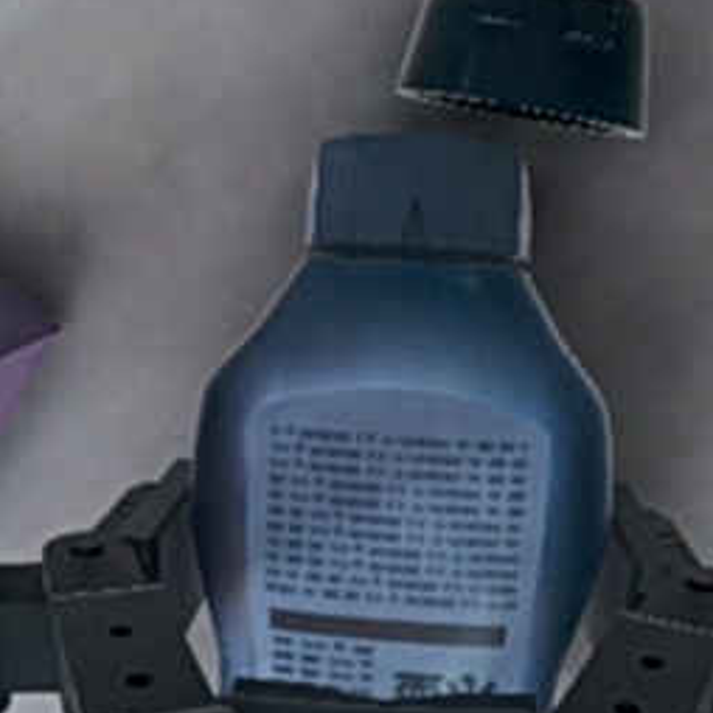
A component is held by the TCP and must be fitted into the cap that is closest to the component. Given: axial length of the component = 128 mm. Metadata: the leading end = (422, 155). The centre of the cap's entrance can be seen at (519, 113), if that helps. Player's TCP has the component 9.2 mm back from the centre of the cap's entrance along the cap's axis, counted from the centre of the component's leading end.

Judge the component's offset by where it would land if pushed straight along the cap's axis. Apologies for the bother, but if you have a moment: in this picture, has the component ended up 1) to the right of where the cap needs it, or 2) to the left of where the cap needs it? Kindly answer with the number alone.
2
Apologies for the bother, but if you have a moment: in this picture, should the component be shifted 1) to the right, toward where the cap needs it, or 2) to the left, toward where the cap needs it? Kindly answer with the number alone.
1
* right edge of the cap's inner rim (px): (626, 133)
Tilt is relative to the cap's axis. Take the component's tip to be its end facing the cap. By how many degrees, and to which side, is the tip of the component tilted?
7° to the left
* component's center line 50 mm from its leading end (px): (402, 468)
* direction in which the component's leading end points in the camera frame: [0.06, -1.00, 0.05]
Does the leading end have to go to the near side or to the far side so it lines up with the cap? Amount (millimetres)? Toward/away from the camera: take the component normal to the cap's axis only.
Hard to tell from this view: somewhere between 21.0 mm to the near side and 6.0 mm to the far side. A closer look or another angle would help.
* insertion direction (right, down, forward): [0.17, -0.97, -0.16]
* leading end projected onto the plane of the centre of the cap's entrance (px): (432, 98)
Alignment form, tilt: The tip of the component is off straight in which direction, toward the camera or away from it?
The tip is off straight by 12° away from the camera.
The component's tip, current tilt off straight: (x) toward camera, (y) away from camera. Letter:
y
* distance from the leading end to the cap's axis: 14.1 mm
